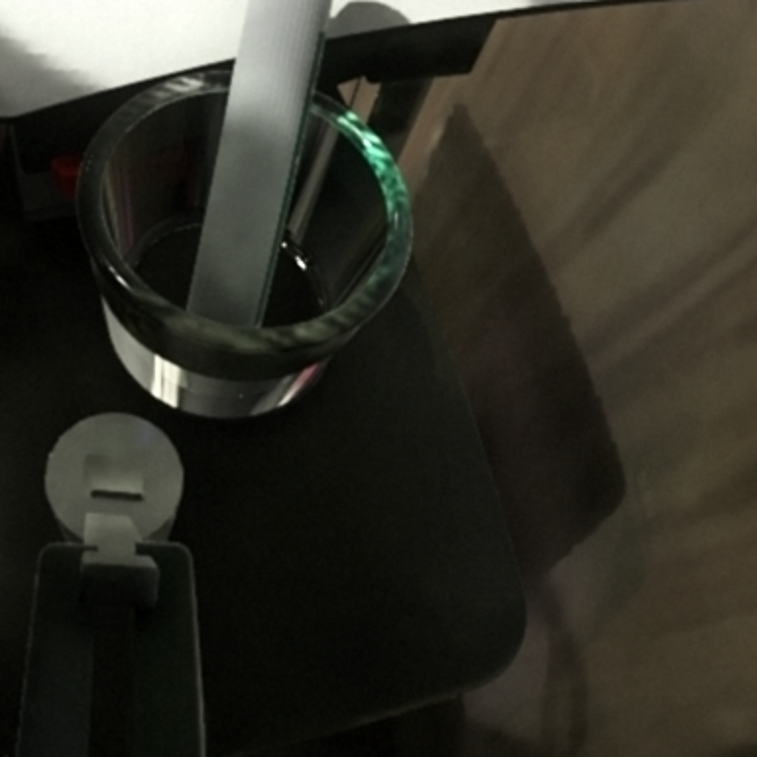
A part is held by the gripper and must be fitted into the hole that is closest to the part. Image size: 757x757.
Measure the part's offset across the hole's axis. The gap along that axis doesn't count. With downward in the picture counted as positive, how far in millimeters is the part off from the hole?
+9.4 mm
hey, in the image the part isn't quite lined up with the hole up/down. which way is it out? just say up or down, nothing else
down
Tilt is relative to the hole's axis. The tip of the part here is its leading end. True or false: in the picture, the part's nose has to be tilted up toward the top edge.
False
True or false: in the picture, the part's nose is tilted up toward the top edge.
True
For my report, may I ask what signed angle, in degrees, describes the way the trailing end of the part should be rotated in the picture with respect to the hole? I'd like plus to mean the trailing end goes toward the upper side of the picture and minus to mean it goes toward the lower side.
+16°
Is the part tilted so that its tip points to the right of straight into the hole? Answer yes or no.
no
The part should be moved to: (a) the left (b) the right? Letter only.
b
